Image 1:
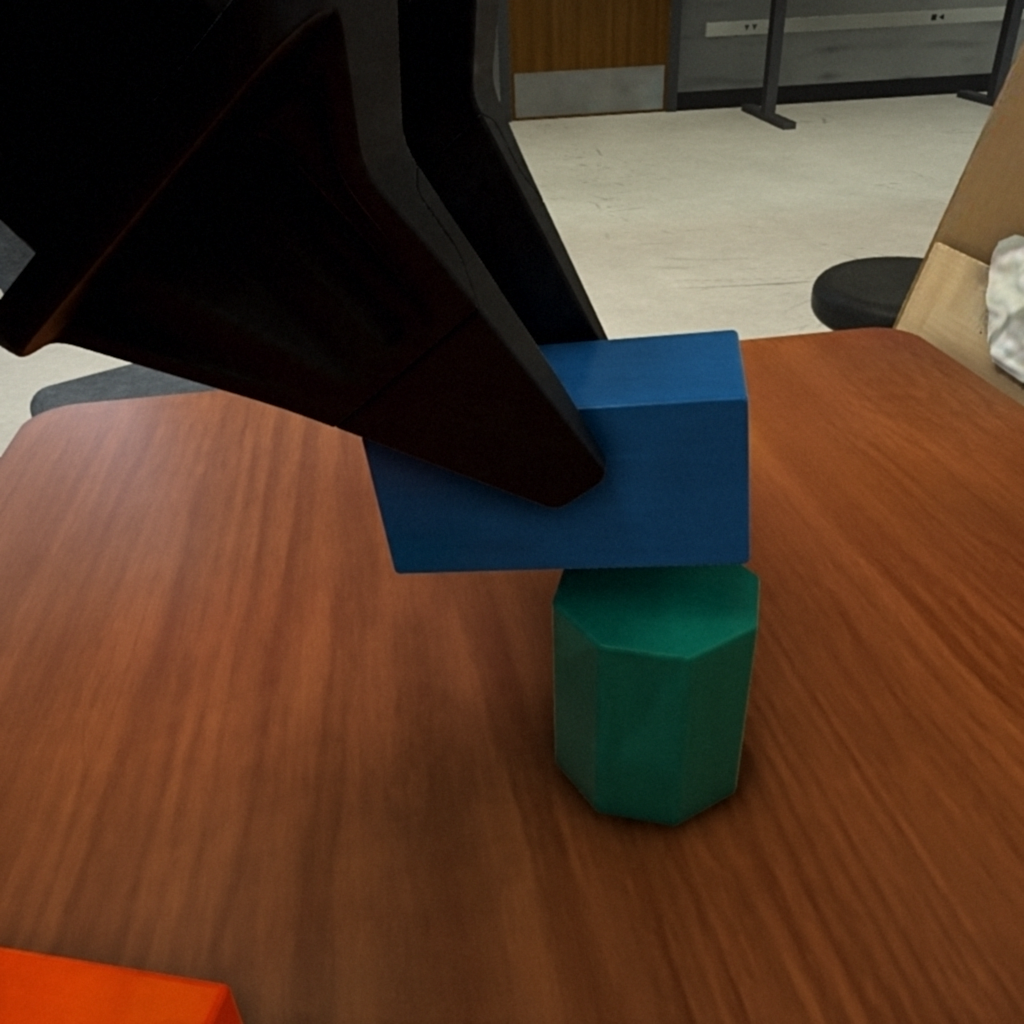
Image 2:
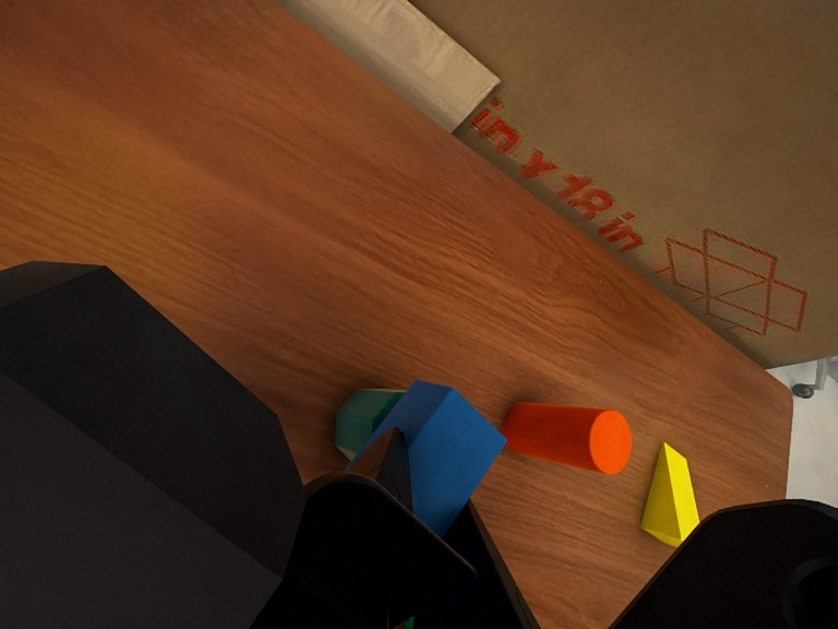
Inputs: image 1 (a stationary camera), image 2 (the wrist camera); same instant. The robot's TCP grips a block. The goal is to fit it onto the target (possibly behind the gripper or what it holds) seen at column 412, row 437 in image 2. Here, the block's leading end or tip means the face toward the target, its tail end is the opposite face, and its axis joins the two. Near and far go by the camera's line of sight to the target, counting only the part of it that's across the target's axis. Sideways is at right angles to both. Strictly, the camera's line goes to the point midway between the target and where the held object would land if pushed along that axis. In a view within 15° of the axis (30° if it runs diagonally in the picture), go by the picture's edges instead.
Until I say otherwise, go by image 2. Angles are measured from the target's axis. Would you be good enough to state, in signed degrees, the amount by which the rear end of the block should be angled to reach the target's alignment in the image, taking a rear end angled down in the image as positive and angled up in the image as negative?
-5°
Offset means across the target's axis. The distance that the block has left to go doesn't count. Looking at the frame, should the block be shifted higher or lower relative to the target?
Higher
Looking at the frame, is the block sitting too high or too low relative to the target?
Too low
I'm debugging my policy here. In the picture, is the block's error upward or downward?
Downward
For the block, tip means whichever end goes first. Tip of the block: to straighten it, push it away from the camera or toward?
Toward
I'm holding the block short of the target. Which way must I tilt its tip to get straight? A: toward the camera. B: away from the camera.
A
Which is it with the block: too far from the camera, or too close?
Too close to the camera, 10 mm.
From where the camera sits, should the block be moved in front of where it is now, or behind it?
behind
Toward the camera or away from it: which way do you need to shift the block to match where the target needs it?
Away
